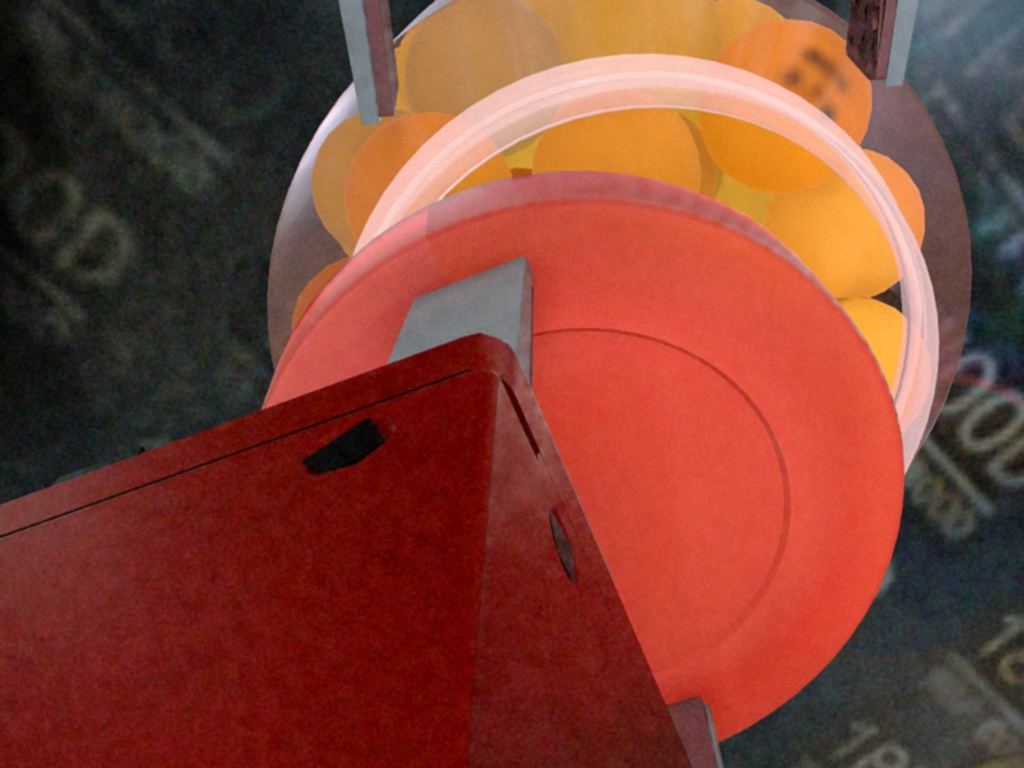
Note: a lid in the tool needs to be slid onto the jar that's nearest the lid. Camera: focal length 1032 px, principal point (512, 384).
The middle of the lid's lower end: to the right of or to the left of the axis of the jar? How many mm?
left, 19.1 mm
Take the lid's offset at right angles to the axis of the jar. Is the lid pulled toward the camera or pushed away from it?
pushed
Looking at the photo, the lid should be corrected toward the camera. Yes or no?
Yes
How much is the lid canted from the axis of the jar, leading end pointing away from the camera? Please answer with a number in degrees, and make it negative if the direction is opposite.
-1
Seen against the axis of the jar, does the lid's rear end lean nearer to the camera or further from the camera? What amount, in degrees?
further, 1°
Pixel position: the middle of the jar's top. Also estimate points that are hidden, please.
(643, 393)
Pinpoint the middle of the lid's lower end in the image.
(568, 474)
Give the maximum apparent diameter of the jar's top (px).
604 px
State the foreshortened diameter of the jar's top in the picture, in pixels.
546 px
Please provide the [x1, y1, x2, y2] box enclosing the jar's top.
[345, 85, 941, 639]
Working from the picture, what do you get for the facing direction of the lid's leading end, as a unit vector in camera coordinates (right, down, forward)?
[-0.03, -0.40, 0.92]
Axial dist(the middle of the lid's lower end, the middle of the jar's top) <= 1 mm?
no
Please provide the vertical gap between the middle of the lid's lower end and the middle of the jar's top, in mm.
4.4 mm
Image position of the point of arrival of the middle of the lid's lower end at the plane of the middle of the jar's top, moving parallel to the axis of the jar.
(567, 465)
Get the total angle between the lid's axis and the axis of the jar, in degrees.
1°
